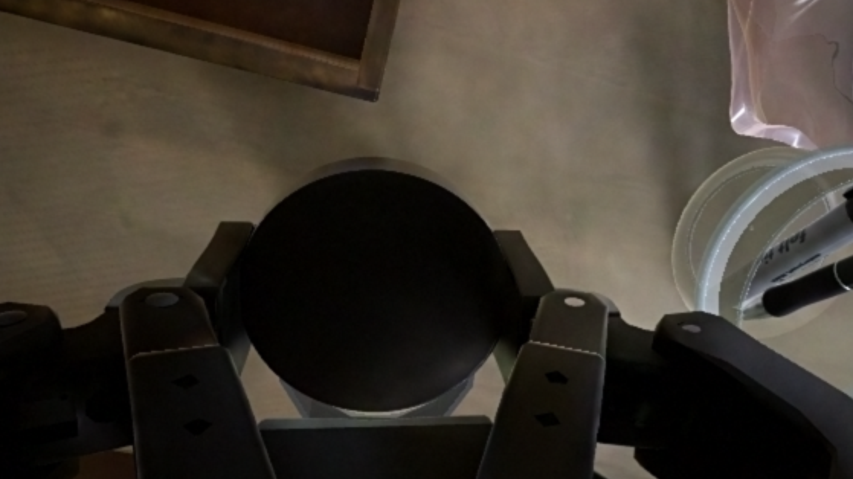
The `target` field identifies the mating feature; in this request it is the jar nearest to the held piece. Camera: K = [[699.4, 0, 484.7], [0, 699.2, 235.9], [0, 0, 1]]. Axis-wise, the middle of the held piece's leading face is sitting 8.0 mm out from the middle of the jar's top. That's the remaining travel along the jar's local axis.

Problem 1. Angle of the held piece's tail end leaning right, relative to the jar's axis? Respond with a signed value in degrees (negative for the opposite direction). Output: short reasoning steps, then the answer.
Leading end at (376, 275)
10 mm back along its center line: (377, 294)
If it were straight, that would be at (376, 294)
The difference has a component of 0.7 px right
At about 5.15 px/mm, that's 0.7 / 5.15 = 0.1 mm
Its tail end leans asin(0.1 / 10) = 1° that way, so its leading end points left
Final answer: +1
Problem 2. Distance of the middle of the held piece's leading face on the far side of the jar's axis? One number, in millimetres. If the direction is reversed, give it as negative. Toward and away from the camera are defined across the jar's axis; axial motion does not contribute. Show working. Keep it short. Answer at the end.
Leading end at (376, 275), jar at (379, 361)
Gap along the axis ≈ 8.0 mm
Pushed straight on, it lands at (377, 262)
Its miss has a component of 98.4 px closer to the camera
Scale that way ≈ 4.06 px/mm
Offset = 98.4 / 4.06 = 24.2 mm
Final answer: -24.2
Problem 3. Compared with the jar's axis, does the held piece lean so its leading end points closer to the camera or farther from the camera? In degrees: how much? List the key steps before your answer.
Leading end at (376, 275)
10 mm back along its center line: (377, 294)
If it were straight, that would be at (376, 294)
The difference has a component of 0.6 px farther from the camera
At about 4.71 px/mm, that's 0.6 / 4.71 = 0.1 mm
Its tail end leans asin(0.1 / 10) = 1° that way, so its leading end points closer to the camera
Final answer: closer, 1°
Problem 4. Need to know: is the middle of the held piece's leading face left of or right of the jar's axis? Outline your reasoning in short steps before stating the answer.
Leading end at (376, 275), jar at (379, 361)
Gap along the axis ≈ 8.0 mm
Pushed straight on, it lands at (377, 262)
Its miss has a component of 3.8 px left
Scale that way ≈ 4.47 px/mm
Offset = 3.8 / 4.47 = 0.9 mm
Final answer: left
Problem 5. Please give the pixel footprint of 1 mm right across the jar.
4.4
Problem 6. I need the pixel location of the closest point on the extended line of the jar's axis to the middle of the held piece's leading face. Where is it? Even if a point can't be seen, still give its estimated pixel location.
(379, 378)
